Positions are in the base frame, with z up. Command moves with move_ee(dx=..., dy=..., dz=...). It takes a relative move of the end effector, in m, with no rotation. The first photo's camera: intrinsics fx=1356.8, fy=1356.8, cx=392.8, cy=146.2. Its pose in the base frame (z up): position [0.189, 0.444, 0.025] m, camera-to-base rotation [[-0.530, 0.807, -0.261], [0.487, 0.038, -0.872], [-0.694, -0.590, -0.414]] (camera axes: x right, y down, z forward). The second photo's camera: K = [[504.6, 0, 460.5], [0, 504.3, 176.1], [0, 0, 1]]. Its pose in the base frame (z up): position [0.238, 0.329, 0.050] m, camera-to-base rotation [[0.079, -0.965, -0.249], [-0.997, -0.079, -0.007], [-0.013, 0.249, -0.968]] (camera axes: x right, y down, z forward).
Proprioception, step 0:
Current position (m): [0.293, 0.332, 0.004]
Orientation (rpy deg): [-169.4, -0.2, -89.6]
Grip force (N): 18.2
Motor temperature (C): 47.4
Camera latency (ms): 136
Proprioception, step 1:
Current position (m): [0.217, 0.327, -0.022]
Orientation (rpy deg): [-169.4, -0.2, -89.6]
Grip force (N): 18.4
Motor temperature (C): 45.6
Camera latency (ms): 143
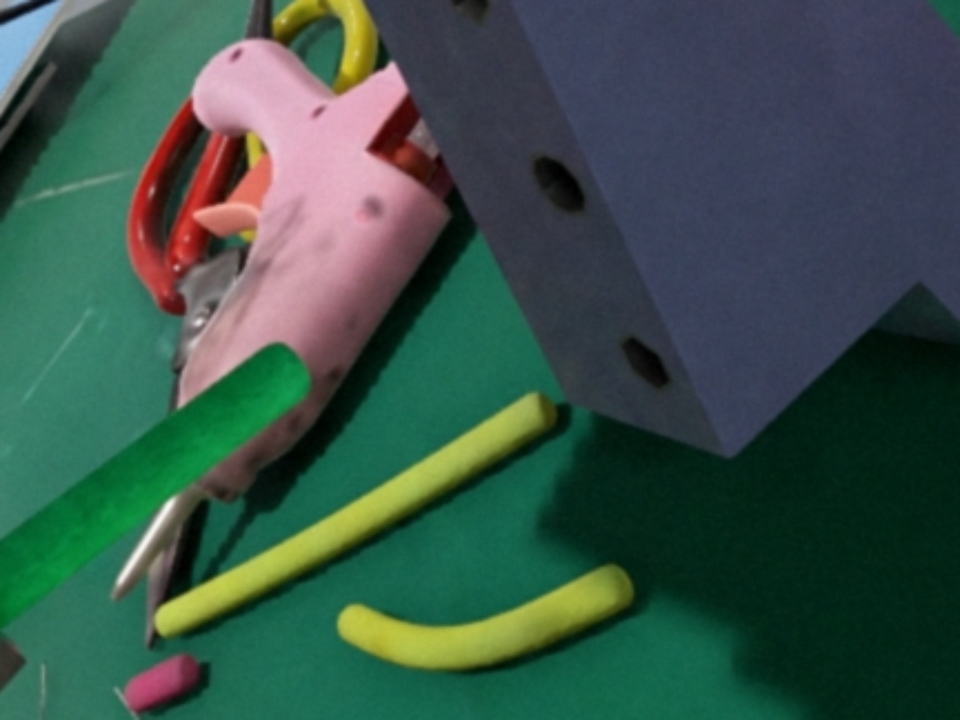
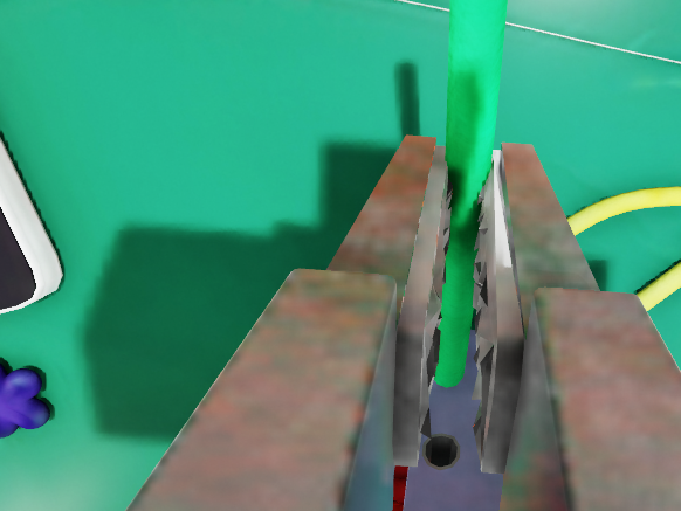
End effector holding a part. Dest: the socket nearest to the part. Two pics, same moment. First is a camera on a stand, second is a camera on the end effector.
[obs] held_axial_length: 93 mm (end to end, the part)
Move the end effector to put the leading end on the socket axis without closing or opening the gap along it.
move_ee(dx=0.001, dy=0.000, dz=-0.002)

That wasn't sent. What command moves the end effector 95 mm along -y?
move_ee(dx=0.000, dy=-0.095, dz=0.000)

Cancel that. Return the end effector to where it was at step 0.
move_ee(dx=0.076, dy=0.005, dz=0.026)

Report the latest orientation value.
[-169.4, -0.2, -89.6]
